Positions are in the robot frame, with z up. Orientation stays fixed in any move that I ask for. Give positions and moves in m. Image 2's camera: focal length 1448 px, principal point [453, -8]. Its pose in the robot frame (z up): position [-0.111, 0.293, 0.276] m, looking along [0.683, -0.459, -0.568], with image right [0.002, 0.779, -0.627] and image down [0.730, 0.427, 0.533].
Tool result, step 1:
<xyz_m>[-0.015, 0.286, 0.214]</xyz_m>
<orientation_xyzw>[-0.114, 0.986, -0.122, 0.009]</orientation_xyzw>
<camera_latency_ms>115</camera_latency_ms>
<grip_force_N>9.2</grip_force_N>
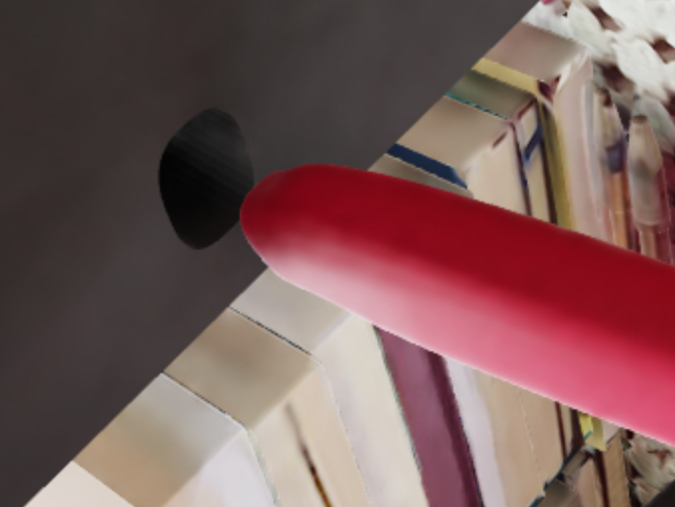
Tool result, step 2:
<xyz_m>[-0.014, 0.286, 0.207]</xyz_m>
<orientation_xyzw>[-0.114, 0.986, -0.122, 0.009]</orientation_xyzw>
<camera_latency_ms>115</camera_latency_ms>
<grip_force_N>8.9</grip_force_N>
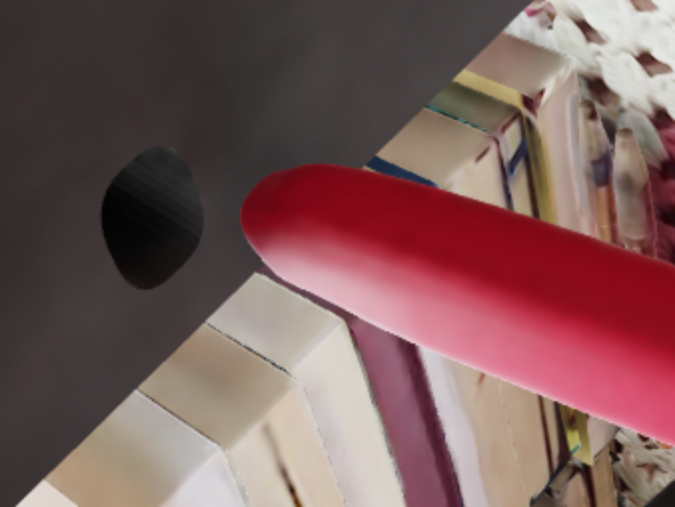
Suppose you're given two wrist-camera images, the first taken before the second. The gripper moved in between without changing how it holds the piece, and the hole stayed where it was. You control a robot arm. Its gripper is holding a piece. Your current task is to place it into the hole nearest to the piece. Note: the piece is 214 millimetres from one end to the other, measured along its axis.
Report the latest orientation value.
[-0.114, 0.986, -0.122, 0.009]
